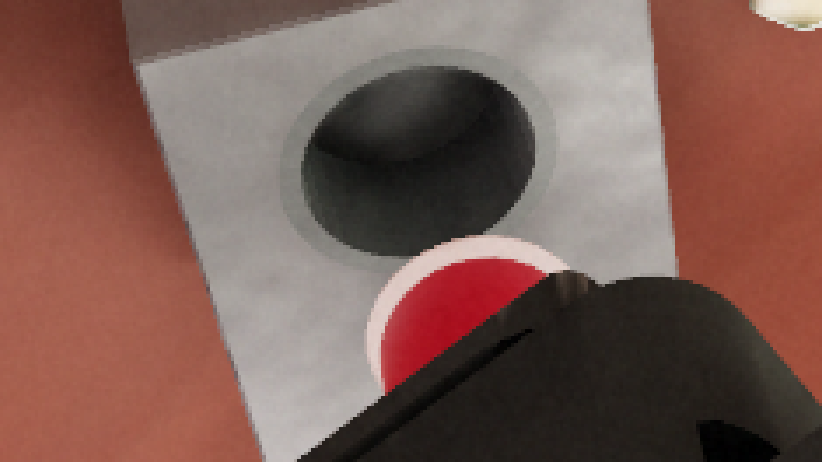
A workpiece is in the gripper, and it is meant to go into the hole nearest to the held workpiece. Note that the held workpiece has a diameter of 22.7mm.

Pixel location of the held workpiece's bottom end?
(479, 329)
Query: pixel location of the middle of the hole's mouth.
(419, 165)
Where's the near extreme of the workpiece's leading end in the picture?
(450, 238)
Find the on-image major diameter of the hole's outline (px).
239
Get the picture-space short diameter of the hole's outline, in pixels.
184
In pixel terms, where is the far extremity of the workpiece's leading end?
(506, 416)
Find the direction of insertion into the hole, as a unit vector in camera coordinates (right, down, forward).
[-0.23, -0.64, 0.73]
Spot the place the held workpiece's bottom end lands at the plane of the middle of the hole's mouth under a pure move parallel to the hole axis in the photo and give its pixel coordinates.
(441, 215)
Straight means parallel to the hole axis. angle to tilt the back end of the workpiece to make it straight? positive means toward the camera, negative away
-9°
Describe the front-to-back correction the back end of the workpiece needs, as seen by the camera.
Leaning away from the camera
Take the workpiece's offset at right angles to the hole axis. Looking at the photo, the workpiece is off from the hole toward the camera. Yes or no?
No
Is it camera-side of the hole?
No.
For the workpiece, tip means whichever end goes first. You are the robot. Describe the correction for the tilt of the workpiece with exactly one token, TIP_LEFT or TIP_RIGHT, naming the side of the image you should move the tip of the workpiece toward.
TIP_LEFT
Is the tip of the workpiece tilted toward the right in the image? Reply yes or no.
yes
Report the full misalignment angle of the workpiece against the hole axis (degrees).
10
